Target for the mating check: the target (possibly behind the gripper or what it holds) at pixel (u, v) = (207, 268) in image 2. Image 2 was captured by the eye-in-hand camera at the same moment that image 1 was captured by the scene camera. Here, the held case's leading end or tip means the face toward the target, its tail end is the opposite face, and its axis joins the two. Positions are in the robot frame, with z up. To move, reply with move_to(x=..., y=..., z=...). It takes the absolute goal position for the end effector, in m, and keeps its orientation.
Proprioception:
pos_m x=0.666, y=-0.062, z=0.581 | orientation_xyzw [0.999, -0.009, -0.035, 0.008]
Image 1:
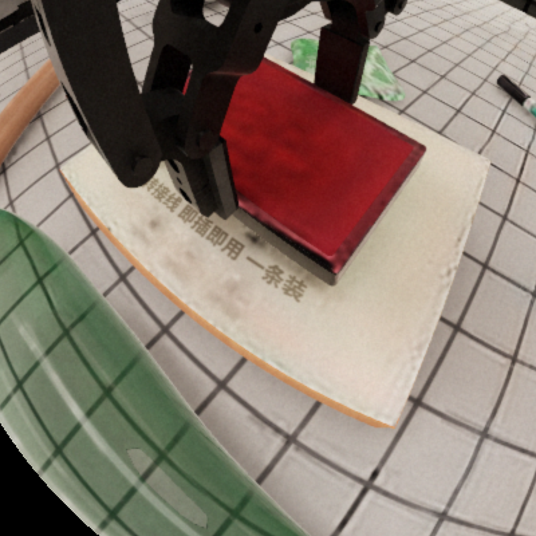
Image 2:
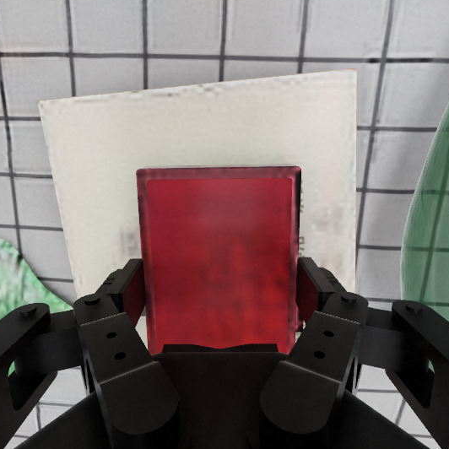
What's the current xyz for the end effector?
x=0.666, y=-0.062, z=0.581
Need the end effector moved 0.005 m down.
move_to(x=0.666, y=-0.062, z=0.576)
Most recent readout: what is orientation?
[0.999, -0.009, -0.035, 0.008]
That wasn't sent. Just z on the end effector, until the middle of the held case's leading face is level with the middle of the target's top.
move_to(x=0.666, y=-0.062, z=0.562)
